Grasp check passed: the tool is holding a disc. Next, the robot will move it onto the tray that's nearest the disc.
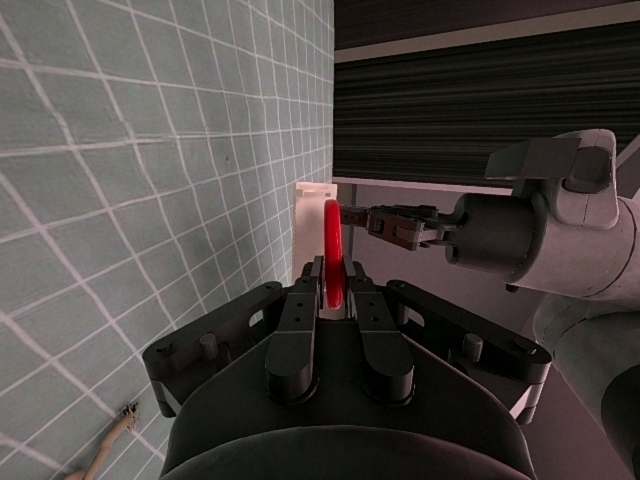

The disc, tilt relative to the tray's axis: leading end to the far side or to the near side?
near side
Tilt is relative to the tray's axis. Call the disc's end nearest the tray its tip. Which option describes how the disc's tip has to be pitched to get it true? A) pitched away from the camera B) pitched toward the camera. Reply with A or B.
A
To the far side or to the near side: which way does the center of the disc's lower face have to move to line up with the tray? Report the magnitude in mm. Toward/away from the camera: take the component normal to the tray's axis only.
Hard to tell from this view: somewhere between 28 mm to the far side and 41 mm to the far side. A closer look or another angle would help.
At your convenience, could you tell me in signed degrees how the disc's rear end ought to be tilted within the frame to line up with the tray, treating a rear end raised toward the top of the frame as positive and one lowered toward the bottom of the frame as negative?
-13.2°
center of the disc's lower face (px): (325, 253)
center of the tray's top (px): (317, 249)
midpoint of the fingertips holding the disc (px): (332, 271)
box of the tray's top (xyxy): [292, 181, 337, 333]
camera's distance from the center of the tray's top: 23.1 cm
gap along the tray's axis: 21 mm
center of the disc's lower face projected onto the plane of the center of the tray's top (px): (305, 249)
